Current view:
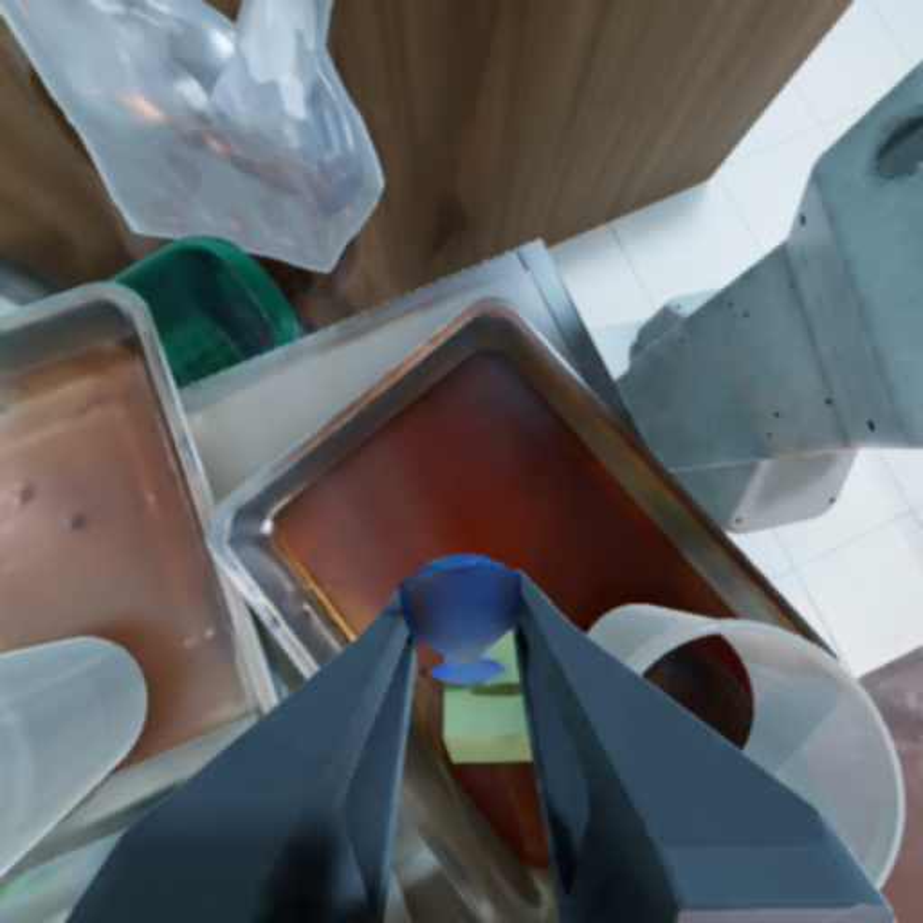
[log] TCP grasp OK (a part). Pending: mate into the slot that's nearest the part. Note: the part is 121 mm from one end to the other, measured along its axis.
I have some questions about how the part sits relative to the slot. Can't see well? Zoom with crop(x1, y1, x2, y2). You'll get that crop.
crop(300, 460, 620, 780)
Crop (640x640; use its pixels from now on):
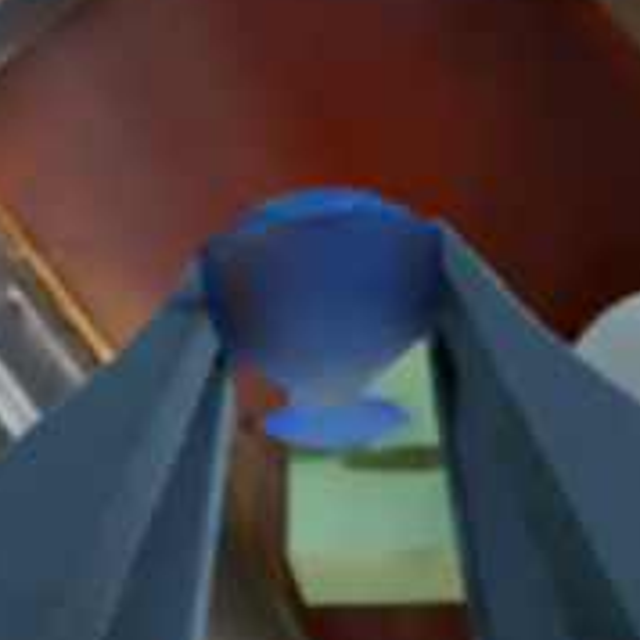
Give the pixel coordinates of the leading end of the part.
(339, 440)
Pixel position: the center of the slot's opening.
(415, 458)
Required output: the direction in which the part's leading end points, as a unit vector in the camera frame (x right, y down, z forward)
[0.03, 0.66, 0.75]
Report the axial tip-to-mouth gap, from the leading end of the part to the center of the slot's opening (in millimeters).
5.2
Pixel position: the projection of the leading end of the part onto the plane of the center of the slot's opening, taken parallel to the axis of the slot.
(340, 448)
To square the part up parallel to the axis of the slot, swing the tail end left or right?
Left
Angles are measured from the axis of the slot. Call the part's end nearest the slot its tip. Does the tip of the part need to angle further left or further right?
Further right
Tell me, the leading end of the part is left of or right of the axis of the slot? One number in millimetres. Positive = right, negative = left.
-17.6
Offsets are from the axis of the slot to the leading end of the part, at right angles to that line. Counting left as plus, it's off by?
17.6 mm
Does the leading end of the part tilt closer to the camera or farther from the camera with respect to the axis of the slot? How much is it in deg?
9° farther
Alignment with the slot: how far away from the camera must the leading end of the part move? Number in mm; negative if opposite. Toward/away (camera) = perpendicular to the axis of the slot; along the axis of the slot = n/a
-2.5
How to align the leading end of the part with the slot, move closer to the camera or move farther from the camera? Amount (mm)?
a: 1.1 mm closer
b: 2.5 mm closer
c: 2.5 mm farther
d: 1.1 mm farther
b
